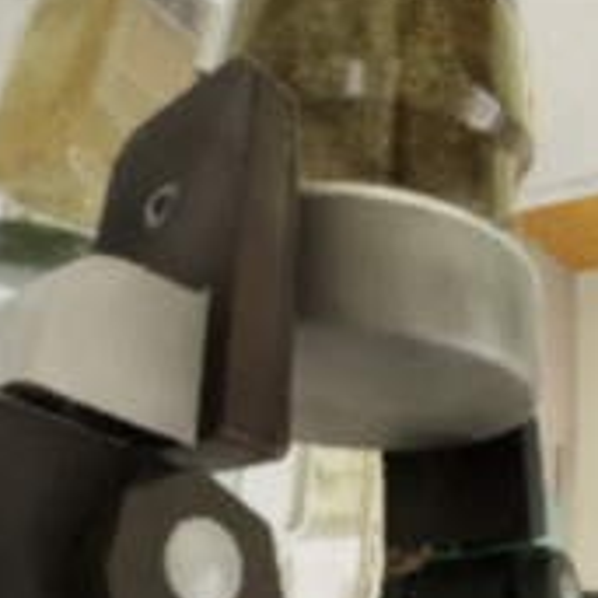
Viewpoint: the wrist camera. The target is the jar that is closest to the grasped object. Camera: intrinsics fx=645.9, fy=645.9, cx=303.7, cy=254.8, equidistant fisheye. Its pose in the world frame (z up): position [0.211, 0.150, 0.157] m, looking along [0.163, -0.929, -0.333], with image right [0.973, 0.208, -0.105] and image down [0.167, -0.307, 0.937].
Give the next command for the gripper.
Swing the grasped object's rear end 10° away from the camera, pivoting on its leading end. Move the grasped object 0.8 mm right and 0.6 mm away from the camera. Then guide it straight on.
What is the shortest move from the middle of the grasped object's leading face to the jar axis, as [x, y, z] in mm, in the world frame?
[1.0, -0.4, 0.0]
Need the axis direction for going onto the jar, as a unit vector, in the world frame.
[0.00, 0.00, -1.00]
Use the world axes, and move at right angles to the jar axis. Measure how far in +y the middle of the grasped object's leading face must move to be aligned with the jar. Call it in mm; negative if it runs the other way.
-0.4
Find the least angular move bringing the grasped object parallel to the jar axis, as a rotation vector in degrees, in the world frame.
[10, 3, 0]
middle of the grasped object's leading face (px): (346, 295)
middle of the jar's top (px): (356, 252)
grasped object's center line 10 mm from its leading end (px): (338, 375)
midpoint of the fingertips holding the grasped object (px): (348, 214)
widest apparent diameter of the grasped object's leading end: 384 px
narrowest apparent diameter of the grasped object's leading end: 181 px
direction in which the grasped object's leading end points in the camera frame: [0.11, -0.86, 0.49]
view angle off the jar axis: 70°
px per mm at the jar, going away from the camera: 2.8
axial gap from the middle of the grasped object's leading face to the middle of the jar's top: 5.6 mm
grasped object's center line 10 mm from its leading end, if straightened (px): (338, 379)
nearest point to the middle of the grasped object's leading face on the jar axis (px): (352, 297)
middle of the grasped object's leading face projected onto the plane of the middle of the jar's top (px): (350, 250)
